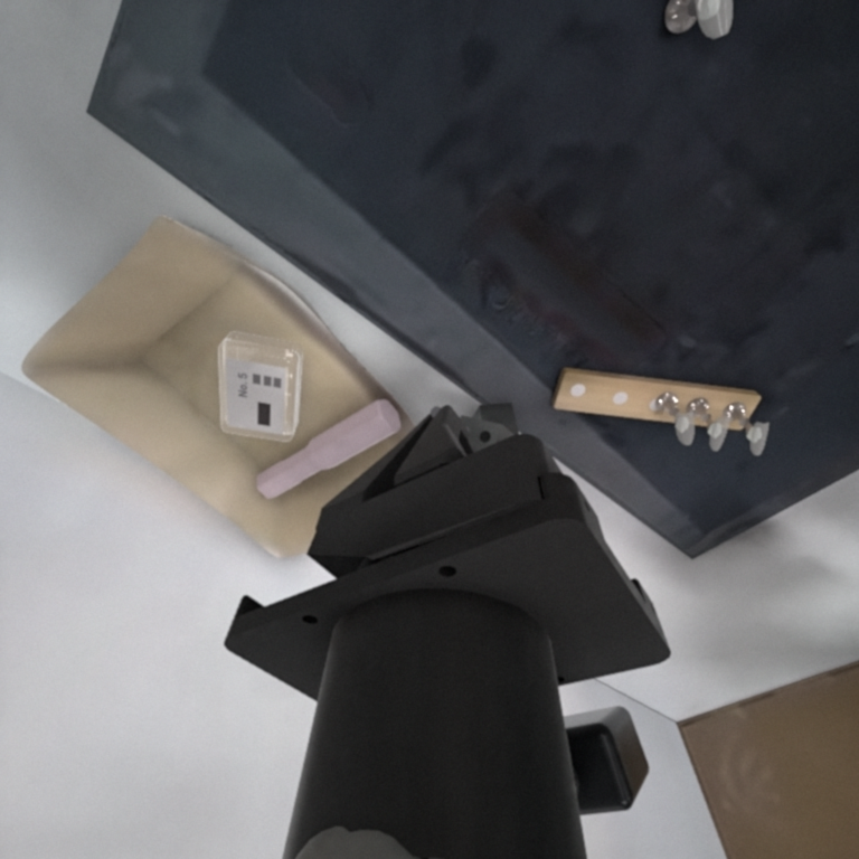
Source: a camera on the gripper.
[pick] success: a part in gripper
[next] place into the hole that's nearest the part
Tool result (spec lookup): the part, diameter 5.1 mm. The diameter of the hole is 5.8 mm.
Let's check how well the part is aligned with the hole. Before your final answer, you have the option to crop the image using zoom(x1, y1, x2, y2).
zoom(420, 370, 540, 490)
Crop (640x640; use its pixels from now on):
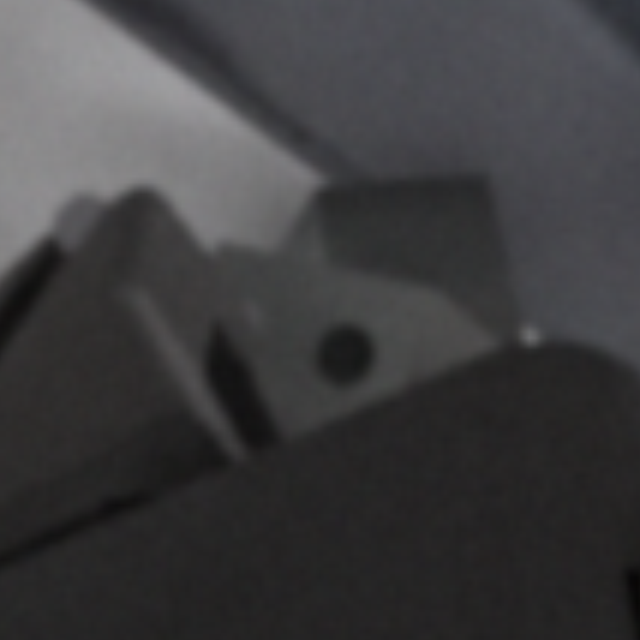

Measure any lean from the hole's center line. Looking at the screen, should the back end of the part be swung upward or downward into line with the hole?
downward

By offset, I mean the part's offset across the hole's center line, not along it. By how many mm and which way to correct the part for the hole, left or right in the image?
6.5 mm right

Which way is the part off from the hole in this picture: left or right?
left

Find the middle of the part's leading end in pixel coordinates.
(233, 327)

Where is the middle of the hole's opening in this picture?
(344, 355)

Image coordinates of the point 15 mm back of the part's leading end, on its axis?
(150, 271)

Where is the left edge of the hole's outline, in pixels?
(313, 358)

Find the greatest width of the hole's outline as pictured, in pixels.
65

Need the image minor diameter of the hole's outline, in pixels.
60

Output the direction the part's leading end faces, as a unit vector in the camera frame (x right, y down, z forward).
[0.51, 0.31, 0.80]

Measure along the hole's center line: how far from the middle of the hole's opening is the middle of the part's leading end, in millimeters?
10.3 mm

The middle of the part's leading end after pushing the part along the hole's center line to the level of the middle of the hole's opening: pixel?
(276, 355)

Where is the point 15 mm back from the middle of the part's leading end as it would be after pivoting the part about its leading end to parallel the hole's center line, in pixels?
(166, 281)
